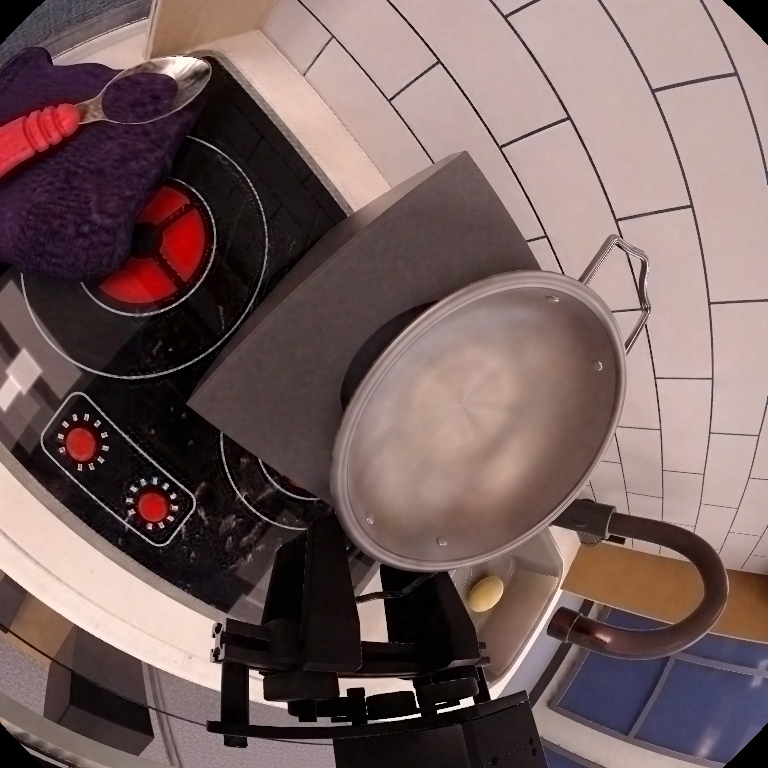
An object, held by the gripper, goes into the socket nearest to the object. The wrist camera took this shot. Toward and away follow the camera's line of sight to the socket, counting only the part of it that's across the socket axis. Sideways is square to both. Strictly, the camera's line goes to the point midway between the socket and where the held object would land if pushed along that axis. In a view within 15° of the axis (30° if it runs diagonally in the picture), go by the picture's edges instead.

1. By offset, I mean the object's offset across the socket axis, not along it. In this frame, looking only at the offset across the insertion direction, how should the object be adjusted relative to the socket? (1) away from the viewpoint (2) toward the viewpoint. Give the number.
1
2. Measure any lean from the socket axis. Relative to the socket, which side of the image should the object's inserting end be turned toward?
Right
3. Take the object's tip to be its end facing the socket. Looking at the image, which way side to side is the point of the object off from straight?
Left
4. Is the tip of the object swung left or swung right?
It's swung left.
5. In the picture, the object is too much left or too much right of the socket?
Too much right
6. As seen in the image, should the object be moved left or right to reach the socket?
Left
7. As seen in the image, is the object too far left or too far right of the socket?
Too far right
